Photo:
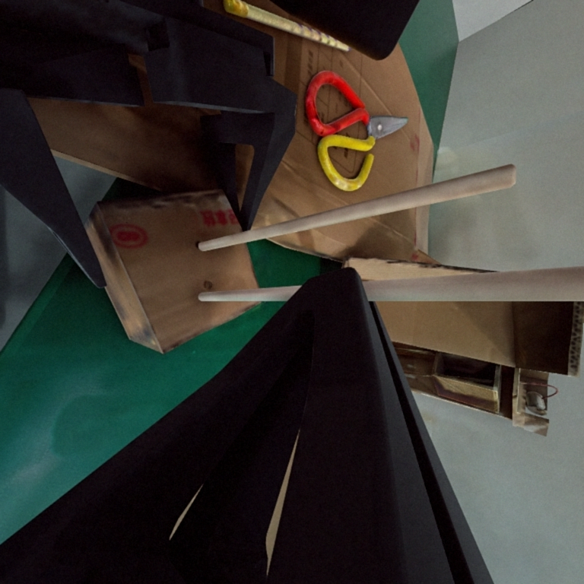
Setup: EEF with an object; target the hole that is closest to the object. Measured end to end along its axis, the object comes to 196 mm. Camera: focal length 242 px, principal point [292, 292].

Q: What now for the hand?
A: Tilt the object's rear end 2° toward the bottom of the picture and 5° to the far side, pivoting on its leading end. Shift the object 7 mm toward the top of the picture and 5 mm to the far side. Then slide it straight in.
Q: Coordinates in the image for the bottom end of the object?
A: [202, 296]
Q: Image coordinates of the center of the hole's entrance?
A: [208, 284]
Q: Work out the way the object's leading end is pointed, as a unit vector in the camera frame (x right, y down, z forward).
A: [-0.64, 0.03, 0.76]
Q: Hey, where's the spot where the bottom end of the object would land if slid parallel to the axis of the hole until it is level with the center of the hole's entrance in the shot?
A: [199, 296]
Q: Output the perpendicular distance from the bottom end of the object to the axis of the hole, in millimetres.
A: 9
